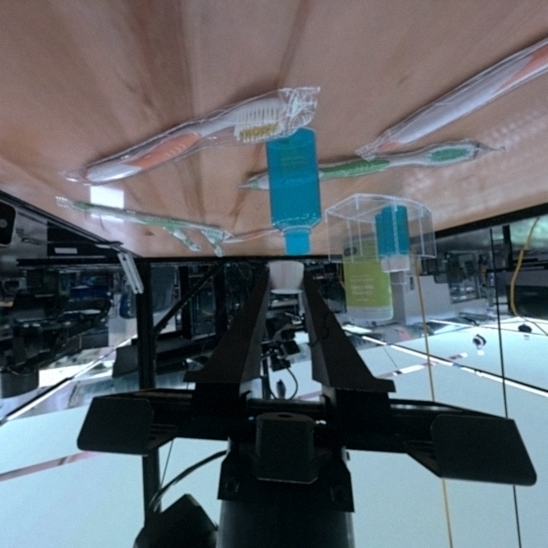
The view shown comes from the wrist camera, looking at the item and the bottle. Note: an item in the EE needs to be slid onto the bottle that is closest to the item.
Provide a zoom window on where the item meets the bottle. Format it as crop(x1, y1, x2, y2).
crop(230, 220, 330, 320)
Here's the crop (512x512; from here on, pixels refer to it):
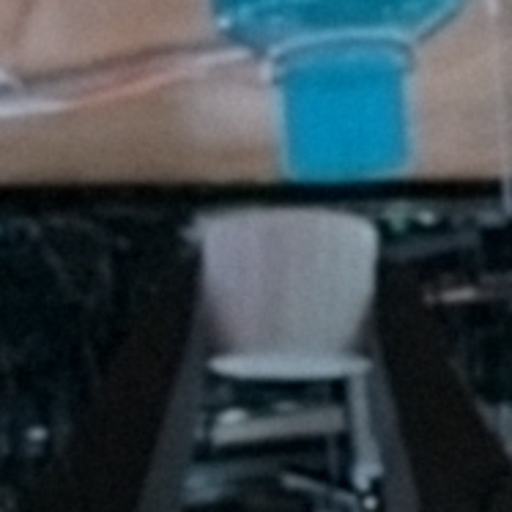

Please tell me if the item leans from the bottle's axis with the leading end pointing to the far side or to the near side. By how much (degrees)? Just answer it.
Far side, 10°

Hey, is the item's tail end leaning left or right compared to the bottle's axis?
Left

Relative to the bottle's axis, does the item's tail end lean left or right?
Left

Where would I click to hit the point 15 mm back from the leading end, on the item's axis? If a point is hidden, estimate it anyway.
(289, 342)

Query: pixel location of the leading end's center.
(289, 233)

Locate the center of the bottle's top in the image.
(348, 170)

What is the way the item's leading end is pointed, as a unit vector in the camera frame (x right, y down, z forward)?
[0.01, -0.98, 0.22]

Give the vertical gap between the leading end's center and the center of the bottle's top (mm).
8.5 mm

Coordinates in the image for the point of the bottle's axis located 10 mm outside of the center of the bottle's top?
(354, 241)

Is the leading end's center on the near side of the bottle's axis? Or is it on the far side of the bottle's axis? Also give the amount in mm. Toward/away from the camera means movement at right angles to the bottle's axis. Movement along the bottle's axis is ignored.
Hard to tell from this view: somewhere between 12.0 mm to the near side and 1.0 mm to the near side. A closer look or another angle would help.
